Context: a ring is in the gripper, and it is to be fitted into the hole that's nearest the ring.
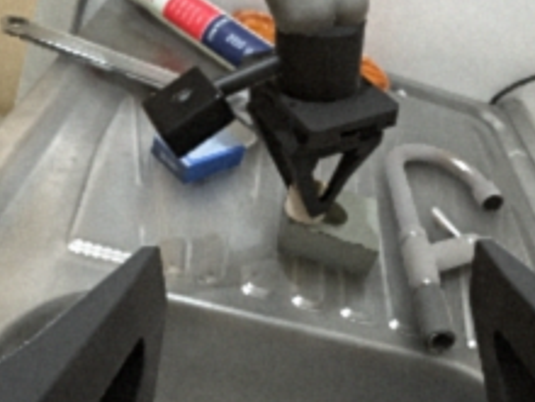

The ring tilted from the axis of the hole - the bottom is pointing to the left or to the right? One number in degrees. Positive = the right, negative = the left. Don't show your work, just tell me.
+5.9
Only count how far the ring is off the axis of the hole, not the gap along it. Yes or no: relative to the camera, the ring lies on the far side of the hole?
No
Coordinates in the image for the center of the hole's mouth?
(328,211)
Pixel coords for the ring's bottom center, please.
(304,210)
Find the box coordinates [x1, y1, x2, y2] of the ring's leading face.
[284, 198, 324, 223]
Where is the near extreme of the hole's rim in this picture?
(323,223)
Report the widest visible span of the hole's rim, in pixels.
42
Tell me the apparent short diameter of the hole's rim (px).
25
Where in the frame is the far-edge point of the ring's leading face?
(309,200)
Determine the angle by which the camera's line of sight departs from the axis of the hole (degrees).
54.9
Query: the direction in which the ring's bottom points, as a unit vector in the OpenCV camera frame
[-0.24, 0.90, 0.36]
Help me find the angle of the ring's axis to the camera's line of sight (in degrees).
55.6
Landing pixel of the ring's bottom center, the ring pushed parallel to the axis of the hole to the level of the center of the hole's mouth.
(303,212)
